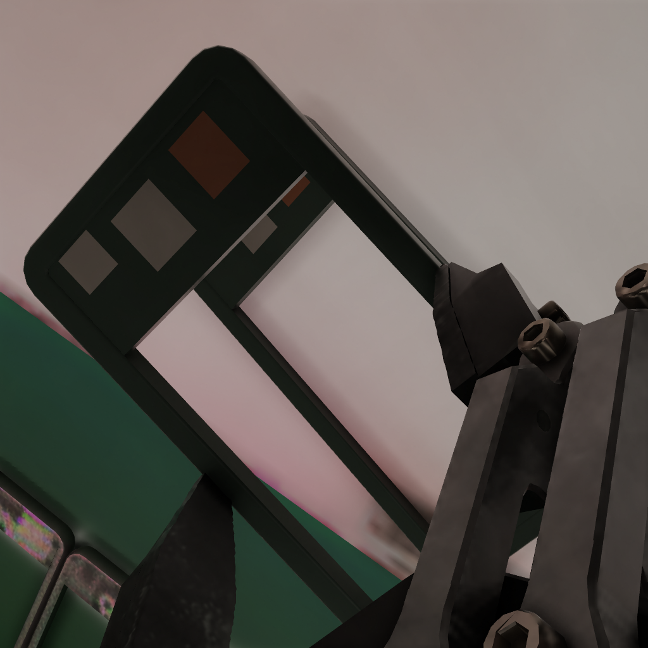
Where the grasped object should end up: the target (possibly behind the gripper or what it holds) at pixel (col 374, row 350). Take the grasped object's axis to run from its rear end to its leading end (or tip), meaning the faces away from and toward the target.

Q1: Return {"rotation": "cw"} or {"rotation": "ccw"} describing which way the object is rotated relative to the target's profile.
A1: {"rotation": "cw"}
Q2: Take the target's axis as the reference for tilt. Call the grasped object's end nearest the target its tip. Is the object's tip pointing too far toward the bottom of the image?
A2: No
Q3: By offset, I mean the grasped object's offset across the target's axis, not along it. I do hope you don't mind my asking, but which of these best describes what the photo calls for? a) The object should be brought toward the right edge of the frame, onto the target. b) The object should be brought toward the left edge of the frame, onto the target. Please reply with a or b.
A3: b
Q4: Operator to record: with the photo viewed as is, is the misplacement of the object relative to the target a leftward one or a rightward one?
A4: Rightward
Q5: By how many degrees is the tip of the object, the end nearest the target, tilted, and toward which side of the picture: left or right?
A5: 10° to the left
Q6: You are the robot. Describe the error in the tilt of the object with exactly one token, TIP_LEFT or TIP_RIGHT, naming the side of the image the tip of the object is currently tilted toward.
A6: TIP_LEFT
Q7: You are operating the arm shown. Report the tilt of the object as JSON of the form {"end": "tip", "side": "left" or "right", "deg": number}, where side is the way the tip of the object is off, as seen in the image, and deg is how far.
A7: {"end": "tip", "side": "left", "deg": 10}
